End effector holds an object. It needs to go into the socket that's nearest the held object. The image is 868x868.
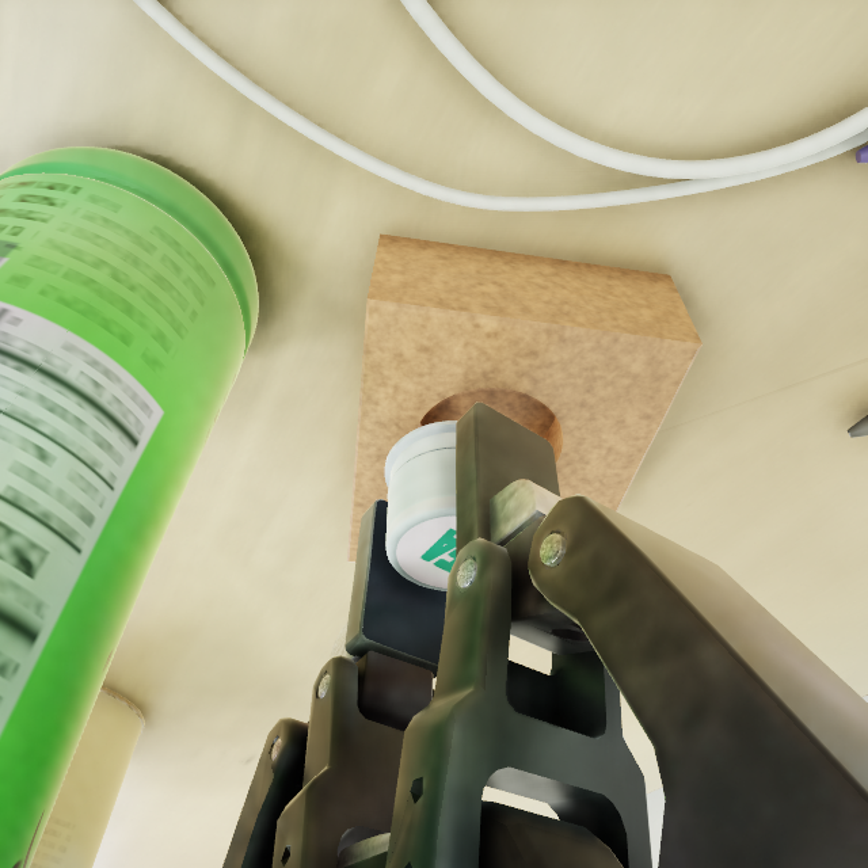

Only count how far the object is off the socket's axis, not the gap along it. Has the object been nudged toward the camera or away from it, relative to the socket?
Toward it
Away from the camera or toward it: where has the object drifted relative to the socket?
Toward it
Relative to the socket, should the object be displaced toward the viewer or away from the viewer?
Away from the viewer
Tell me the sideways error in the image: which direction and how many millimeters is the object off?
Left, 8.3 mm
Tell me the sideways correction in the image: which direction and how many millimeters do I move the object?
Right, 8.3 mm
